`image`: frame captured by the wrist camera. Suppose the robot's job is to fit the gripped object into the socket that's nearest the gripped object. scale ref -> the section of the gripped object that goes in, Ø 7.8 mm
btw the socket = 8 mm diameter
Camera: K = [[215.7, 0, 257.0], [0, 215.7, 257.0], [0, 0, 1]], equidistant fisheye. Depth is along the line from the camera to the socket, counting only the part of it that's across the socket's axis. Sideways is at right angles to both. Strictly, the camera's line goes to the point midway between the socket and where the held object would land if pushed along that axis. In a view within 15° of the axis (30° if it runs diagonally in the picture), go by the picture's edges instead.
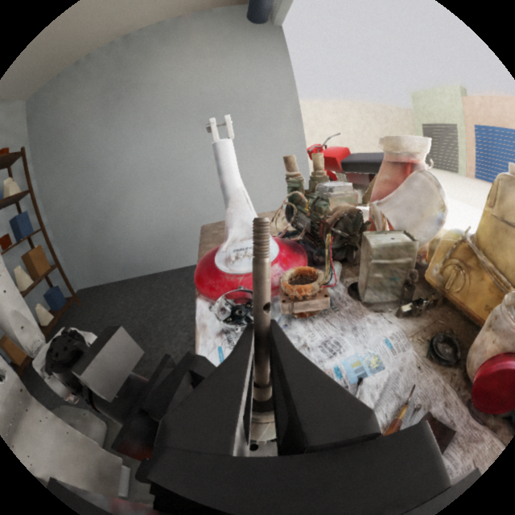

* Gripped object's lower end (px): [261, 441]
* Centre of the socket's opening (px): [253, 446]
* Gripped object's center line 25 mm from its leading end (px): [261, 427]
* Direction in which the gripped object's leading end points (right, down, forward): [0.01, 0.98, 0.21]
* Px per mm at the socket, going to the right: 1.2
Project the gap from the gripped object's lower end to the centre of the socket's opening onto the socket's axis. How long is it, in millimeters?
Can't tell exactly at this size: about 0 to 9 mm. A closer look would help.
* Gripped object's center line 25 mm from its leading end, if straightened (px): [256, 434]
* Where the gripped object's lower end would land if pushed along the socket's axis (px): [262, 443]
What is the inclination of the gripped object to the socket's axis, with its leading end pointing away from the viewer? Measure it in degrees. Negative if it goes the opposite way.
-7
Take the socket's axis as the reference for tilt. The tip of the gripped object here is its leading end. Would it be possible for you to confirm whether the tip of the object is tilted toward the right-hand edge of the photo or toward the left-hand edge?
It is tilted toward the left-hand edge.
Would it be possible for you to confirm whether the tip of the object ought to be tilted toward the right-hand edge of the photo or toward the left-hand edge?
It ought to be tilted toward the right-hand edge.
